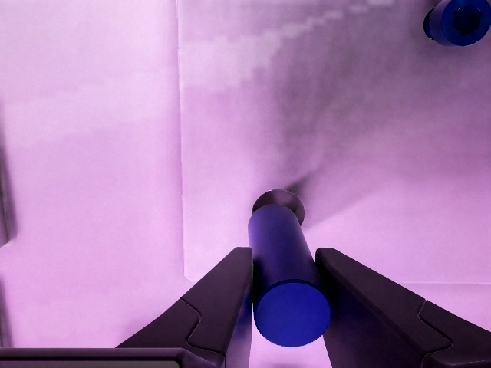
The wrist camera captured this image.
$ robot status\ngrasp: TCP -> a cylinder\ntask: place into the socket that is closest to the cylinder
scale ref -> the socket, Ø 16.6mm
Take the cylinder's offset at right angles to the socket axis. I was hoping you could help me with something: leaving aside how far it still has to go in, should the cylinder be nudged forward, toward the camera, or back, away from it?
forward
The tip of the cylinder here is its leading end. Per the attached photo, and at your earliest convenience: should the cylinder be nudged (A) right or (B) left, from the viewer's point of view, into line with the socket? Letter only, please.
A
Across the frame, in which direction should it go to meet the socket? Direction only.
right
